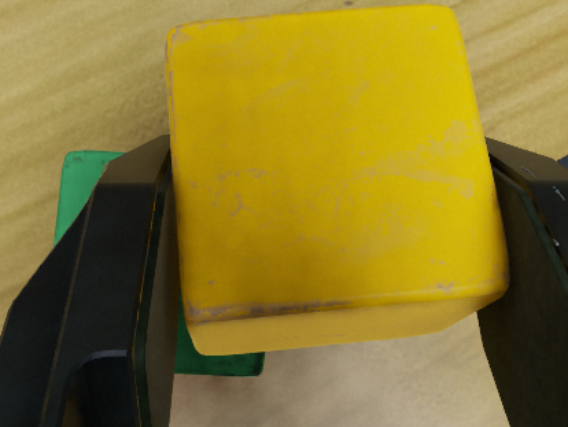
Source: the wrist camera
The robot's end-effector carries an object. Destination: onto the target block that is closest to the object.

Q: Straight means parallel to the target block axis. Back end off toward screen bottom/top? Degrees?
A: Toward screen top, 5.5°
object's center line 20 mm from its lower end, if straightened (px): (322, 205)
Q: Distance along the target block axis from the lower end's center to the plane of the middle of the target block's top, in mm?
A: Unclear from nearly end-on: about 0 to 16 mm. A side view would settle it.
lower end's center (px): (304, 226)
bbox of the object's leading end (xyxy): [178, 108, 441, 359]
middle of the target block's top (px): (160, 259)
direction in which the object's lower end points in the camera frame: [-0.01, 0.36, 0.93]
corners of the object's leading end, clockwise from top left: (178, 127), (401, 108), (441, 335), (195, 359)
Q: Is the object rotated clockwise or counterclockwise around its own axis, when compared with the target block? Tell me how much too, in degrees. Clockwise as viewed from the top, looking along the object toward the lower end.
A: 8.1° counterclockwise
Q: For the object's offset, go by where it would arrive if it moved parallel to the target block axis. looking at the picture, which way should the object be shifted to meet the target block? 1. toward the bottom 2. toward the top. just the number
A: 1
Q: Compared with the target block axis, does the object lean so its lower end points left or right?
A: right
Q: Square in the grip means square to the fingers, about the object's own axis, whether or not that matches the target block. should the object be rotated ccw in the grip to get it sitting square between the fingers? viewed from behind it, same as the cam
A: no
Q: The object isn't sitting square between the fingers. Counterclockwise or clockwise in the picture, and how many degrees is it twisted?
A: Counterclockwise, 4.9°
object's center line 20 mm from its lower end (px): (315, 192)
